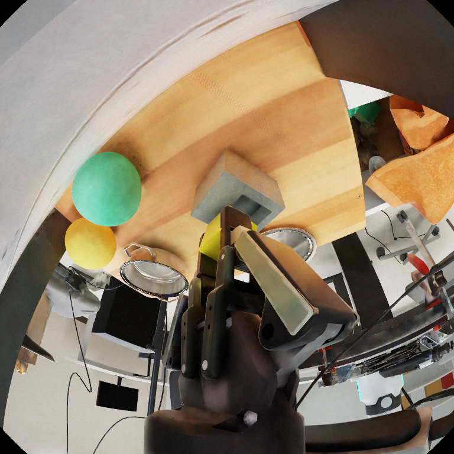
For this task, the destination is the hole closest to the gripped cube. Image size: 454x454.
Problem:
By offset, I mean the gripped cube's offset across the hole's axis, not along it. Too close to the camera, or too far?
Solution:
Too far.

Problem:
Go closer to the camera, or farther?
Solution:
Closer.

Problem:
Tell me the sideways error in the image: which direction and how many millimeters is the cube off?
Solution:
Left, 11.9 mm

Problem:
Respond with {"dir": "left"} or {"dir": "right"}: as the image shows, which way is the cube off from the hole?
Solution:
{"dir": "left"}

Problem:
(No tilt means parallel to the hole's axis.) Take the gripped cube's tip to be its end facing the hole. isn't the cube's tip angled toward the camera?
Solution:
no

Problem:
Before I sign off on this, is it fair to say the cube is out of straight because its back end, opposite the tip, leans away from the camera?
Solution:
No

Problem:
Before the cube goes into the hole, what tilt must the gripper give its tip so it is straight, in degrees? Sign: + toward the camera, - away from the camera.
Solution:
+6°

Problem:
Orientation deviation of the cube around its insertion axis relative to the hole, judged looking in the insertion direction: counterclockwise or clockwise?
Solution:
clockwise

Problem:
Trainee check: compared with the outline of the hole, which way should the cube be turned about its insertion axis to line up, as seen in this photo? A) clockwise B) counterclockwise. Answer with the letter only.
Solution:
B

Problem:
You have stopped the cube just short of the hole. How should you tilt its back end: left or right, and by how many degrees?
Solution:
Right, 9°

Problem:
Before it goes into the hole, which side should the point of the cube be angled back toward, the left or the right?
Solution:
It should be angled back toward the left.

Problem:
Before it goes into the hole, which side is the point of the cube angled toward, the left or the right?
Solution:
It's angled toward the right.
